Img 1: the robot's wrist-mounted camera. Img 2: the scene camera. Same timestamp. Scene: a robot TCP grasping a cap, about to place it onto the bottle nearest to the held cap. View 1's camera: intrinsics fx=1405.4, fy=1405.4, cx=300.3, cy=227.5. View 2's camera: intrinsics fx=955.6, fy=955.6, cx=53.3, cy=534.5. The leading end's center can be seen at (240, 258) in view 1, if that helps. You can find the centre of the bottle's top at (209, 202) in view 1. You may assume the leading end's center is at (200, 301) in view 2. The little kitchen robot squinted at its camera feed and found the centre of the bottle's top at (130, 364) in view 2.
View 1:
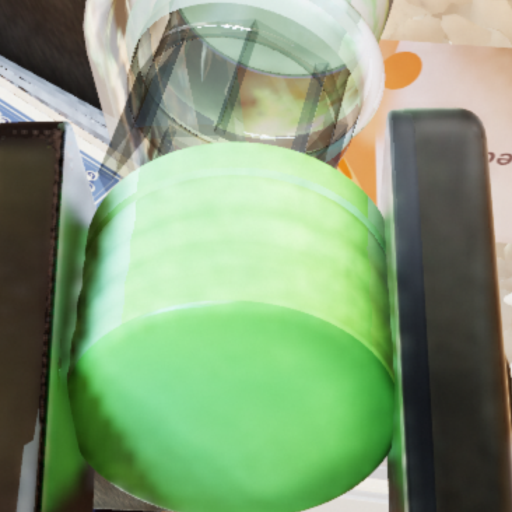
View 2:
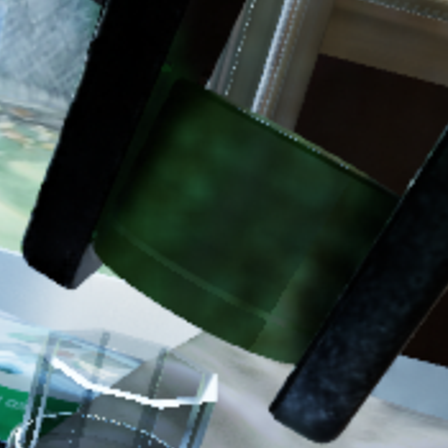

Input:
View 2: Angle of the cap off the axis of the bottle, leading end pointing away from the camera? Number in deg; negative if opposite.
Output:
-5
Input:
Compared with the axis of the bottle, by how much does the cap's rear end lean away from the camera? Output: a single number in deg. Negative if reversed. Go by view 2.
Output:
+5
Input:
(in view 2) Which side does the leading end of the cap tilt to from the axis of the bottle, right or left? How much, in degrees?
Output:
left, 12°
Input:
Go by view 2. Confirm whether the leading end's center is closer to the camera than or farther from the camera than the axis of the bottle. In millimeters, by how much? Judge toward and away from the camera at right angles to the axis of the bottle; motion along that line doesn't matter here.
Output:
farther, 1.8 mm
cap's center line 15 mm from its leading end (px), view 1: (233, 395)
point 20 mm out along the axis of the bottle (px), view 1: (150, 384)
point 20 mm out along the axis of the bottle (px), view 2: (183, 174)
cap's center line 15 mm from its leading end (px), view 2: (277, 164)
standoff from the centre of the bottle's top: 8.1 mm
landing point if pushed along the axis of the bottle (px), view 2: (178, 372)
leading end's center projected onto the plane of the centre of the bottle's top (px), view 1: (261, 188)
